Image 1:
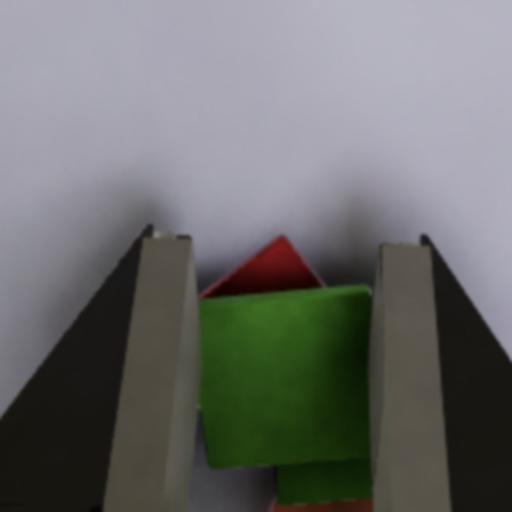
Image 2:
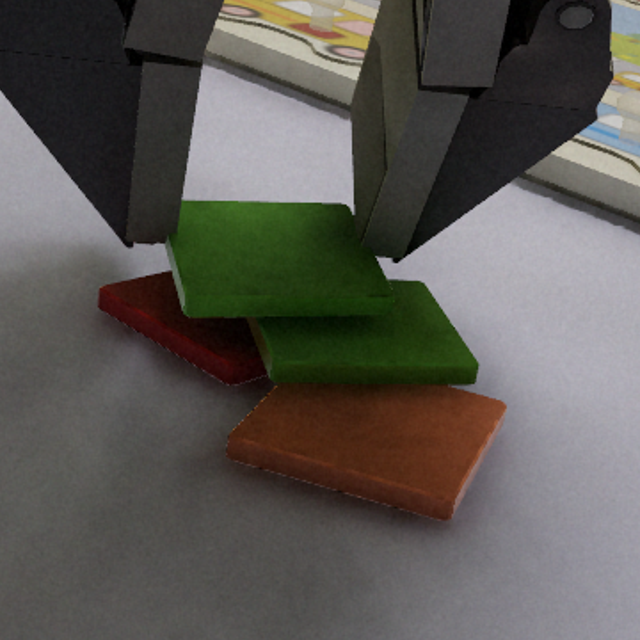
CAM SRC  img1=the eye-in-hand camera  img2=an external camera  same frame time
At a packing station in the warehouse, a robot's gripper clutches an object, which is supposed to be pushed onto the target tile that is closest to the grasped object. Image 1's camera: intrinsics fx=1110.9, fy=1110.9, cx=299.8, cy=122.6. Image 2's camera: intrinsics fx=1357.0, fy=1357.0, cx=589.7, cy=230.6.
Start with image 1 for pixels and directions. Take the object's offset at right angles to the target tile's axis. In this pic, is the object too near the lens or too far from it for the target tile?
Too near
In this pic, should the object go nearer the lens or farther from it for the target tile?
Farther
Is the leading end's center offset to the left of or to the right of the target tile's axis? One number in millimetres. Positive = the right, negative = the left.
-9.4
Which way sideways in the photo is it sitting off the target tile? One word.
left
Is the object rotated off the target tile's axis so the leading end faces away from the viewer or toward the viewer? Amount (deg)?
6 degrees toward
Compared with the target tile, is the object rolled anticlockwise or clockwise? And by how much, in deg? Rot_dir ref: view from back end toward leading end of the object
1 degree anticlockwise
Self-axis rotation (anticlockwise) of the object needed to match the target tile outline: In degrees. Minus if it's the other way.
-1
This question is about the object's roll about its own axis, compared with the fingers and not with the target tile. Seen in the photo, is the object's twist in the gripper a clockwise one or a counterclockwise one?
It's a counterclockwise twist.
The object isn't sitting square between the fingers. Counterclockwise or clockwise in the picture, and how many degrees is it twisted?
Counterclockwise, 7°
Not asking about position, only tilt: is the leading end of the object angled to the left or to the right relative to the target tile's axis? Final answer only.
Right
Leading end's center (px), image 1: (288, 373)
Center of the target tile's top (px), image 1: (357, 419)
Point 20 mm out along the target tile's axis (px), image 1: (368, 487)
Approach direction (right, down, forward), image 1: [-0.02, -0.18, 0.98]
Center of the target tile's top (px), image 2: (356, 316)
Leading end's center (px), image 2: (272, 265)
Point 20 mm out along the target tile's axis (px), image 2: (381, 170)
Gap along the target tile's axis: 2.6 mm
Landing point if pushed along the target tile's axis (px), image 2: (269, 284)
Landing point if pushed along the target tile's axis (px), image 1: (288, 366)
